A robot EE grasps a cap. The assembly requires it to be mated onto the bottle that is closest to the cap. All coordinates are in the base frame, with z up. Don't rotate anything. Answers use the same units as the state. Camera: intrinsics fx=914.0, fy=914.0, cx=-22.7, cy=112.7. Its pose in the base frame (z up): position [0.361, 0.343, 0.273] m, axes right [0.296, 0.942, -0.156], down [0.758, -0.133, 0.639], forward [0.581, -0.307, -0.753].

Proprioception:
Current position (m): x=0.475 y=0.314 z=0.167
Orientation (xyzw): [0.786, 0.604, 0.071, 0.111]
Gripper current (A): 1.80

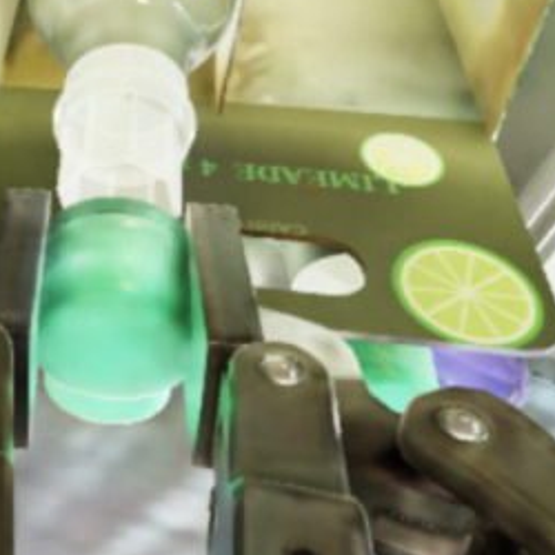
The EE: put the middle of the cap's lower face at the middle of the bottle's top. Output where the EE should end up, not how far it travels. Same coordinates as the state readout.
x=0.470 y=0.315 z=0.161

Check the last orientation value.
[0.786, 0.604, 0.071, 0.111]
